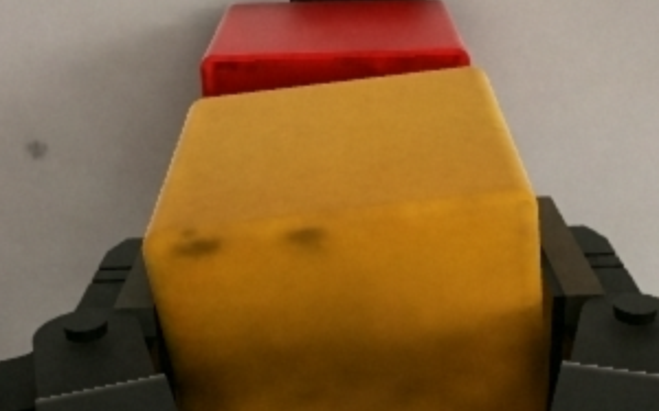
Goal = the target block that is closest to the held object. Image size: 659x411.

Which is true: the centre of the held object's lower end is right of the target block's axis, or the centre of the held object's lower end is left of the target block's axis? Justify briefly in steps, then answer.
Leading end at (353, 209), target block at (339, 185)
Gap along the axis ≈ 10.6 mm
Pushed straight on, it lands at (353, 185)
Its miss has a component of 13.9 px right
Scale that way ≈ 5.61 px/mm
Offset = 13.9 / 5.61 = 2.5 mm
=> right

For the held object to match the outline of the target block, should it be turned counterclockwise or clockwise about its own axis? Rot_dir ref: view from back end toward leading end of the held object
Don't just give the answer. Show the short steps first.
Across its leading end, its midline runs from (216, 225) to (491, 193)
Matched to the target block, that would run from (215, 213) to (492, 204)
So it's rolled about 5° counterclockwise
=> clockwise

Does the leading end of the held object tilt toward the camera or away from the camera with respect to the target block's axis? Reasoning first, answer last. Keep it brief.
Leading end at (353, 209)
30 mm back along its center line: (357, 307)
If it were straight, that would be at (356, 294)
The difference has a component of 13.2 px away from the camera
At about 6.27 px/mm, that's 13.2 / 6.27 = 2.1 mm
Its back end leans asin(2.1 / 30) = 4° that way, so its leading end points toward the camera
=> toward

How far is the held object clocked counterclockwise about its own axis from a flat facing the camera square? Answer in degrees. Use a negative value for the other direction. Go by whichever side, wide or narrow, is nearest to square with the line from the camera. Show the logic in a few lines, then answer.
Across its leading end, its midline runs from (216, 225) to (491, 193)
Square to the camera, that would run from (215, 214) to (492, 204)
So it's rolled about 5° counterclockwise
=> 5

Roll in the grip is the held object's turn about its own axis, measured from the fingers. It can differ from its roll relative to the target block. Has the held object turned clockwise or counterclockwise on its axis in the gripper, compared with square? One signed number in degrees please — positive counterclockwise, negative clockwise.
6
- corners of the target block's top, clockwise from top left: (198, 60), (470, 52), (466, 297), (219, 305)
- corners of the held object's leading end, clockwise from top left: (190, 96), (482, 61), (499, 309), (240, 338)
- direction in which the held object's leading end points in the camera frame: [-0.02, -0.44, 0.90]
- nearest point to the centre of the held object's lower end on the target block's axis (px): (339, 208)
